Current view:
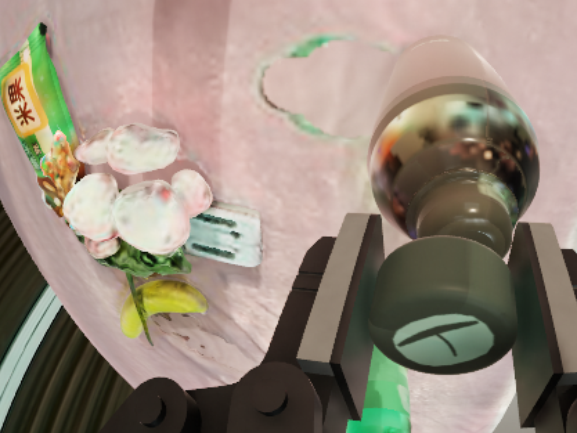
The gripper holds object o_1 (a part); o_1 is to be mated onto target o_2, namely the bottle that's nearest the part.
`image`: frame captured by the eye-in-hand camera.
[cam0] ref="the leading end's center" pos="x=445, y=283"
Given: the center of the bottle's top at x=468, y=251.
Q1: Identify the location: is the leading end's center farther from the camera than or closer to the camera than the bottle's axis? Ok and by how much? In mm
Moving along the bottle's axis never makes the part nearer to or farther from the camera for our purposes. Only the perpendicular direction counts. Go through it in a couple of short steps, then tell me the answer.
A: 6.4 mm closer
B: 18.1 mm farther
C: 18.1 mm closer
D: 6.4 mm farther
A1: Leading end at x=445, y=283, bottle at x=468, y=251
Gap along the axis ≈ 16.3 mm
Pushed straight on, it lands at x=440, y=236
Its miss has a component of 19.0 px closer to the camera
Scale that way ≈ 2.98 px/mm
Offset = 19.0 / 2.98 = 6.4 mm
Answer: A
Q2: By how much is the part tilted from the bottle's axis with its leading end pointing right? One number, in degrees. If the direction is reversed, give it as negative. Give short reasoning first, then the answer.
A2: Leading end at x=445, y=283
10 mm back along its center line: x=444, y=320
If it were straight, that would be at x=449, y=320
The difference has a component of 4.5 px left
At about 5.04 px/mm, that's 4.5 / 5.04 = 0.9 mm
Its back end leans asin(0.9 / 10) = 5° that way, so its leading end points right
Answer: +5
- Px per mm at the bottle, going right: 3.8
